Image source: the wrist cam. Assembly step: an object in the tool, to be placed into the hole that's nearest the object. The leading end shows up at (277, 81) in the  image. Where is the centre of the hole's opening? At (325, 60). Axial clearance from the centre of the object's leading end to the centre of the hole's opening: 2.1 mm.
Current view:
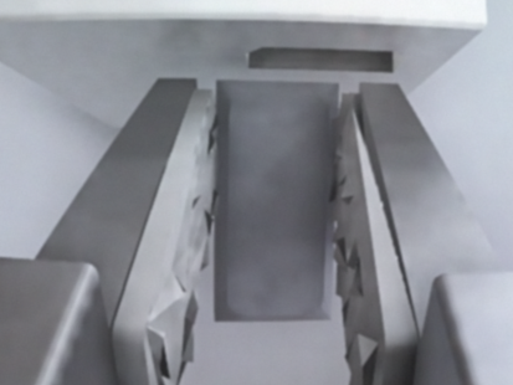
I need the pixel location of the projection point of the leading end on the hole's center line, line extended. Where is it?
(324, 78)

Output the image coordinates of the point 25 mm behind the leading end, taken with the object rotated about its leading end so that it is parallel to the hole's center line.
(273, 298)

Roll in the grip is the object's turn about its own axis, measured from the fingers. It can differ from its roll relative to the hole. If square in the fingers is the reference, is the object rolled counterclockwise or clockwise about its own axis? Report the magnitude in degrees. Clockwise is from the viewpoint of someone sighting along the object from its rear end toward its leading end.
Clockwise, 7°

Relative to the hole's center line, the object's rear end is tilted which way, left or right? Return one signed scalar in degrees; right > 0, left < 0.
0

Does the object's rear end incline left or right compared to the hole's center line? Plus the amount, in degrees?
0°

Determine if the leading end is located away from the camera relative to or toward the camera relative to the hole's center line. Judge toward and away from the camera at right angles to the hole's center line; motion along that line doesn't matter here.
Away

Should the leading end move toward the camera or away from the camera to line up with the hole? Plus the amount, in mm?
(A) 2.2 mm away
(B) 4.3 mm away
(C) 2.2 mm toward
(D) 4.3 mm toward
C

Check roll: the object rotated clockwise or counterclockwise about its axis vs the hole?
Clockwise

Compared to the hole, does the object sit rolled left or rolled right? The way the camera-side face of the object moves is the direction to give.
Right

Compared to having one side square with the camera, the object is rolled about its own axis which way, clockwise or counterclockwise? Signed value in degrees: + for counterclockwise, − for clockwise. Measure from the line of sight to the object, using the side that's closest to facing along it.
-7

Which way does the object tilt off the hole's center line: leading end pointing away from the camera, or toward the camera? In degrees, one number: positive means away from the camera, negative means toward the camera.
-10

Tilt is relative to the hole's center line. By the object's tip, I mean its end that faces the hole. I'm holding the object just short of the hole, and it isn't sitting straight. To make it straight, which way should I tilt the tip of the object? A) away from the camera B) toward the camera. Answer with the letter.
A
